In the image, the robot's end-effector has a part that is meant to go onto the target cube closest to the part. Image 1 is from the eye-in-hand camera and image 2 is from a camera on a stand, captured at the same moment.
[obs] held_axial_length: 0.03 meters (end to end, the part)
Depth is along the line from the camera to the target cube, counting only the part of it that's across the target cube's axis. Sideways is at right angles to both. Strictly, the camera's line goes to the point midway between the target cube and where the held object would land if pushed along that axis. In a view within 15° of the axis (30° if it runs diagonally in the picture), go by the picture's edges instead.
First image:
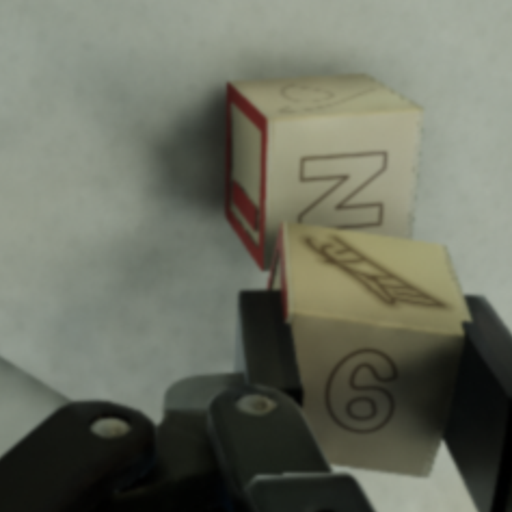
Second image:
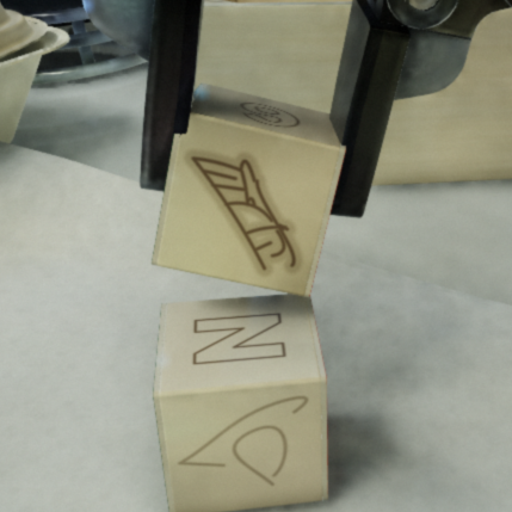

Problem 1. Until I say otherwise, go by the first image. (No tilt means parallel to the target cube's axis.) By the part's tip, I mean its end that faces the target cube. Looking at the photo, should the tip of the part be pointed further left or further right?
It should be pointed further left.

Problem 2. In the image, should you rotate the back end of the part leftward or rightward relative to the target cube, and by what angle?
Rightward, 15°

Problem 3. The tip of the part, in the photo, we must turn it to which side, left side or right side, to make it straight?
left

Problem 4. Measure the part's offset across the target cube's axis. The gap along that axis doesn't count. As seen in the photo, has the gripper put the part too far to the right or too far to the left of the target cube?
It has put it too far to the left.

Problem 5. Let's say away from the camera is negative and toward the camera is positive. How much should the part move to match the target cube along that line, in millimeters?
+13 mm

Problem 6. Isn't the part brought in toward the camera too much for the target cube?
No

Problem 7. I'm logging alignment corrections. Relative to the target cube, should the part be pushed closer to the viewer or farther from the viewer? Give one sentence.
It should be pushed closer to the viewer.

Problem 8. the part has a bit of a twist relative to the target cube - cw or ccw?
cw

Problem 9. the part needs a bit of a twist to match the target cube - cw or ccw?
ccw

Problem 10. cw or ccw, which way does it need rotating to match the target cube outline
ccw

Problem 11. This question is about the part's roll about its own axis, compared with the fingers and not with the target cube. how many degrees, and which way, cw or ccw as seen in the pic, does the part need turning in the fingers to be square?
6° ccw
